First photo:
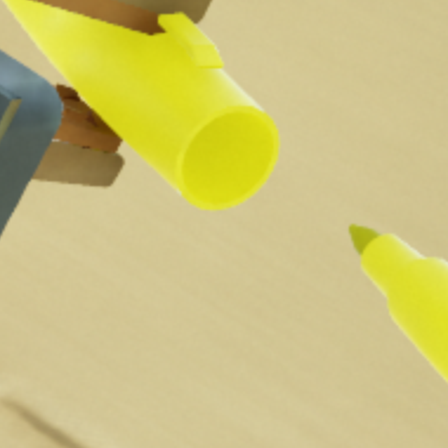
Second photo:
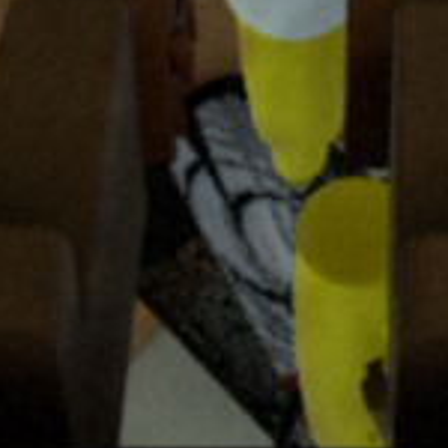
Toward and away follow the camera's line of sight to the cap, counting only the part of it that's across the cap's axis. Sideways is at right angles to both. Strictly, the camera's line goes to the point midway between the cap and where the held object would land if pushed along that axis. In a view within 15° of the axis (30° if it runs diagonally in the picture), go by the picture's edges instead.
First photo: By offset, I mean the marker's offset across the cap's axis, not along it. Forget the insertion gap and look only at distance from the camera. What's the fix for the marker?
Move it toward the camera.

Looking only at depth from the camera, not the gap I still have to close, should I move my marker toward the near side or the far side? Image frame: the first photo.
Toward the near side.

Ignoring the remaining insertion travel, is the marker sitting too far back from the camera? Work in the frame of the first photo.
Yes.
